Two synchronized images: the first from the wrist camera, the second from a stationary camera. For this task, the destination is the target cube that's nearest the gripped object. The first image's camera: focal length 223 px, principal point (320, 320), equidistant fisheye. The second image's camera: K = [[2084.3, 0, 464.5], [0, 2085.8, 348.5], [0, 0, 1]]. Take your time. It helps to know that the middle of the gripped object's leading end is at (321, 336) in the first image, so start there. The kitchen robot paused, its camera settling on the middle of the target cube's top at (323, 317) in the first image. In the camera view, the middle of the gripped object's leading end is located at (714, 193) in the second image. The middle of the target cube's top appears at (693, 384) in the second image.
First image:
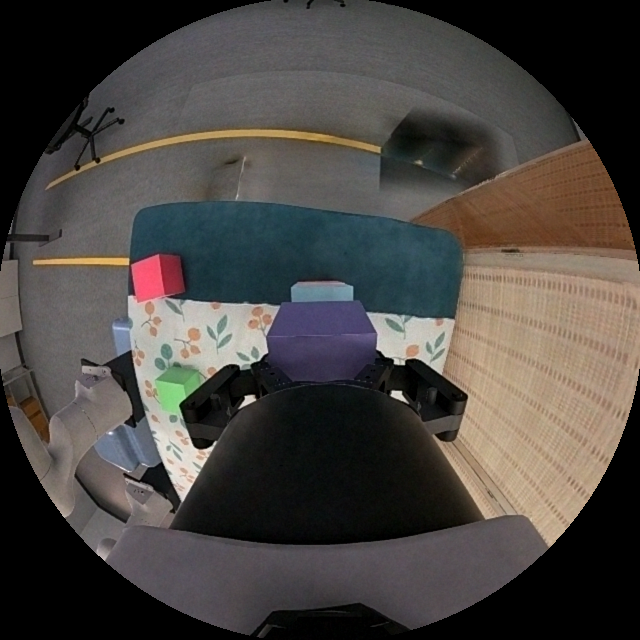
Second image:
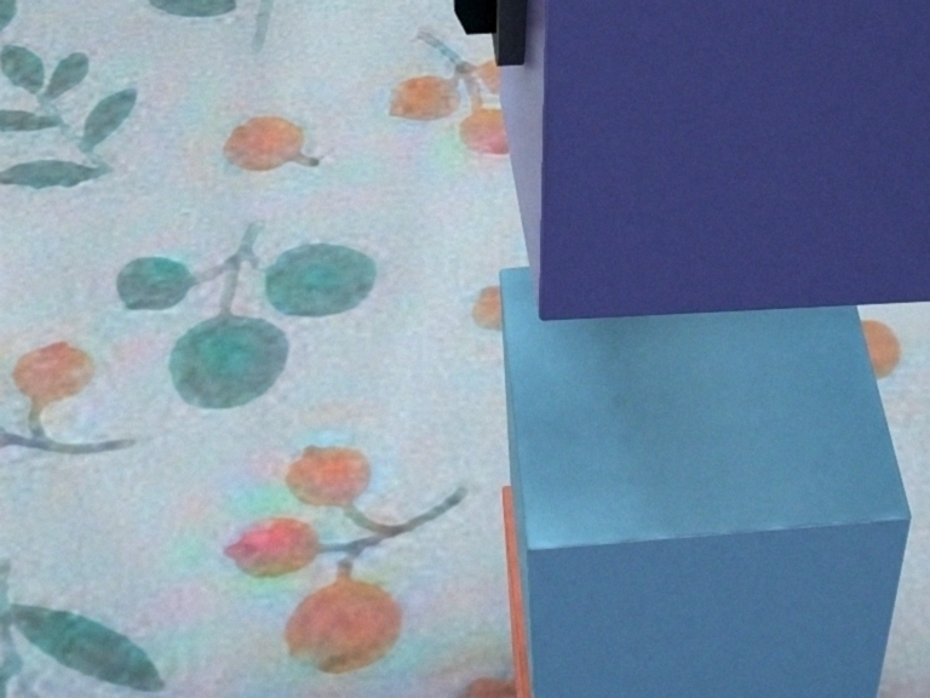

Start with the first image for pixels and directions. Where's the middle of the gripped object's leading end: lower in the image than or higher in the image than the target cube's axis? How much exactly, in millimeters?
lower, 10.0 mm
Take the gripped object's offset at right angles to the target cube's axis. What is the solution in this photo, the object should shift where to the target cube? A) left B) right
B
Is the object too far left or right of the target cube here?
left
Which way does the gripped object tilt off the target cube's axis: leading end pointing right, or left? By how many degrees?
right, 3°
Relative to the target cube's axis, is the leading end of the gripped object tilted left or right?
right
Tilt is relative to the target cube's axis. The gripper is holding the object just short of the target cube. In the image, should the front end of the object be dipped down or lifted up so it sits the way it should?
down
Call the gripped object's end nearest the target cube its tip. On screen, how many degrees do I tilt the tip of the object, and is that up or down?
10°, down
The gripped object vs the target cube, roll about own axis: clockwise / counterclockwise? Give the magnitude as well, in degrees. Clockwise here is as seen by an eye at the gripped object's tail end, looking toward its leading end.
counterclockwise, 1°
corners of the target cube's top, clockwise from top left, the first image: (290, 287), (353, 285), (352, 346), (293, 348)
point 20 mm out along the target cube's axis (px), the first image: (324, 321)
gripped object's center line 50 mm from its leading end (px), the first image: (322, 365)
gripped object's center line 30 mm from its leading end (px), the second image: (727, 47)
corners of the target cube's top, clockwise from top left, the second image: (495, 266), (841, 236), (915, 517), (525, 551)
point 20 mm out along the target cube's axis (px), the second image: (696, 314)
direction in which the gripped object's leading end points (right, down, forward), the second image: [0.00, 0.79, 0.62]
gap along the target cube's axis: 40.8 mm
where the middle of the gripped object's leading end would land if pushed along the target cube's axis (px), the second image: (706, 344)
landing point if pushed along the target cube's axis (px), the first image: (319, 326)
